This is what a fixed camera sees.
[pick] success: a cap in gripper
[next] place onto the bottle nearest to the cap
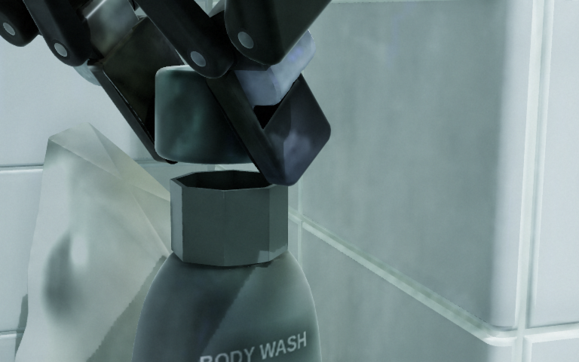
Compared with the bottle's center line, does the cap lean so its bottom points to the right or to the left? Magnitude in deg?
left, 0.6 degrees

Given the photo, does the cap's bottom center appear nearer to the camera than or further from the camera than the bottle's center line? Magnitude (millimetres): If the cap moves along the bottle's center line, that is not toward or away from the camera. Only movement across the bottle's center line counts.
nearer, 1 mm

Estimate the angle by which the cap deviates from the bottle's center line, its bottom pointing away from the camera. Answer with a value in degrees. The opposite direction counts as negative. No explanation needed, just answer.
-0.8

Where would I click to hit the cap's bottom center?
[224, 155]

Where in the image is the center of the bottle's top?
[228, 179]

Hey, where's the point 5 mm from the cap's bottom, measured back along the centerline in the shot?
[224, 137]

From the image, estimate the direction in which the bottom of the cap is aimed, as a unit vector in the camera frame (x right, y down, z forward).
[-0.02, 0.99, 0.17]

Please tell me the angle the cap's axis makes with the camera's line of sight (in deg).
81.9 degrees

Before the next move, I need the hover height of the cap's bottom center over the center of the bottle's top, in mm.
7 mm

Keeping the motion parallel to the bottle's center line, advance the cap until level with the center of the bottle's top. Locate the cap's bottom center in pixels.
[224, 180]

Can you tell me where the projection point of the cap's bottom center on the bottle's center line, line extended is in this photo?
[228, 155]

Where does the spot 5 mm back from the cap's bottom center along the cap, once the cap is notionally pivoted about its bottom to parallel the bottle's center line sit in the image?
[224, 137]
